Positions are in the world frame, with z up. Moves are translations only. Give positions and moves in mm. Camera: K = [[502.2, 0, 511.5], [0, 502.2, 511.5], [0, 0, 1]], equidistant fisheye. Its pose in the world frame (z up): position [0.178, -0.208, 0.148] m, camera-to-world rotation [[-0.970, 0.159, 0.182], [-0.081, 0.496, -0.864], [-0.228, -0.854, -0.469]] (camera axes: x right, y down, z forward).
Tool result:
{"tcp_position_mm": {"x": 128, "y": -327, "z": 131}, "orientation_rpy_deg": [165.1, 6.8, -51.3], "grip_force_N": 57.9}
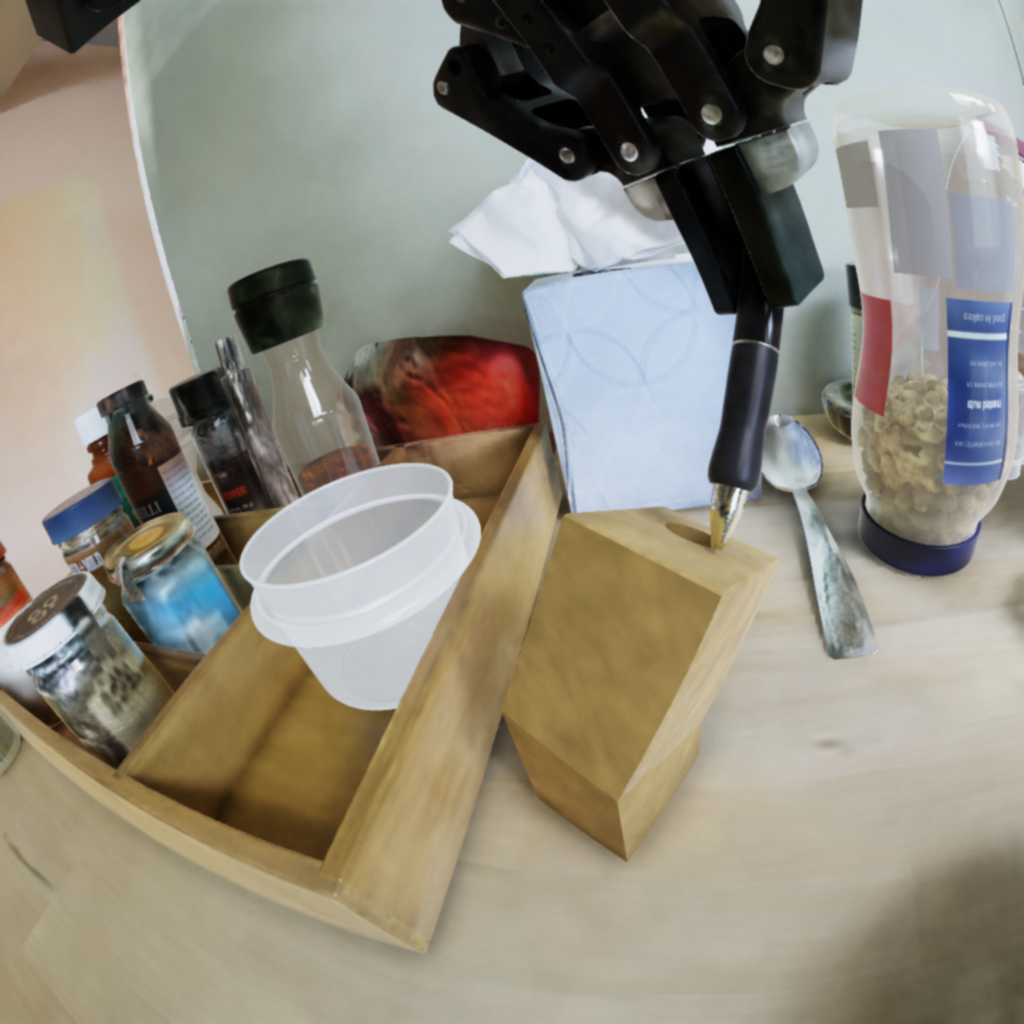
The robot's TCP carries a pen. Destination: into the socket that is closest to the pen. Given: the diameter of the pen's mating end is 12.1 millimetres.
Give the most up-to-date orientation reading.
[165.1, 6.8, -51.3]
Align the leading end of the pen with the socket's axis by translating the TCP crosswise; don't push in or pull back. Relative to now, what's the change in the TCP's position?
{"x": 2, "y": -12, "z": -2}
